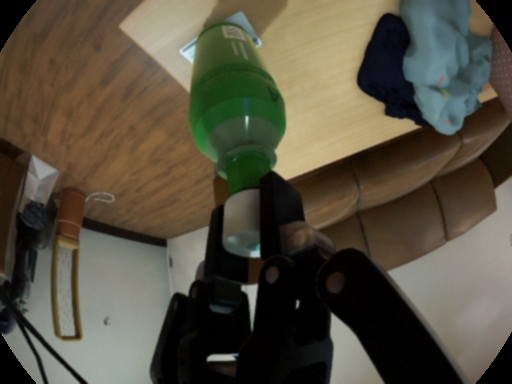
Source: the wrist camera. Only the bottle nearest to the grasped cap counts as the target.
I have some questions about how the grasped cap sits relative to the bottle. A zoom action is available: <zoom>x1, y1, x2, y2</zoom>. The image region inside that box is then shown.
<zoom>190, 180, 290, 280</zoom>
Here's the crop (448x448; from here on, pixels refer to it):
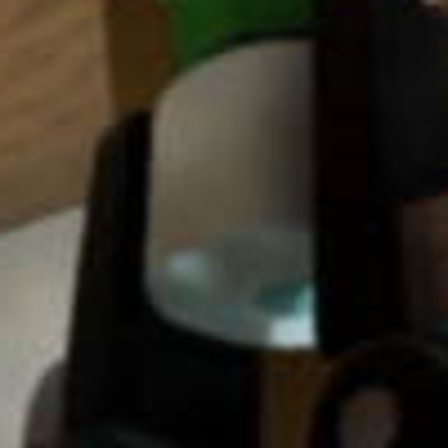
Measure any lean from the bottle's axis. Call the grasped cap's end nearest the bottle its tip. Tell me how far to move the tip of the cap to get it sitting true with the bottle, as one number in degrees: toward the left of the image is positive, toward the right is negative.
7°
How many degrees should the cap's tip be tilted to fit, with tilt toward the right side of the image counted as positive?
-7°
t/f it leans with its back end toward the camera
true
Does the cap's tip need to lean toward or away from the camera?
It needs to lean toward the camera.
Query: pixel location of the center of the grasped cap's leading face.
(292, 123)
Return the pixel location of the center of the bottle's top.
(283, 74)
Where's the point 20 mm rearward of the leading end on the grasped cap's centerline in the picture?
(299, 292)
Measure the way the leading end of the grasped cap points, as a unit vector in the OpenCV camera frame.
[-0.04, -0.78, 0.62]
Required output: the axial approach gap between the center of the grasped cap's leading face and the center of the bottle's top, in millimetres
6.1 mm
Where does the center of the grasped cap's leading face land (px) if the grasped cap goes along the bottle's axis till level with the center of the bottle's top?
(282, 73)
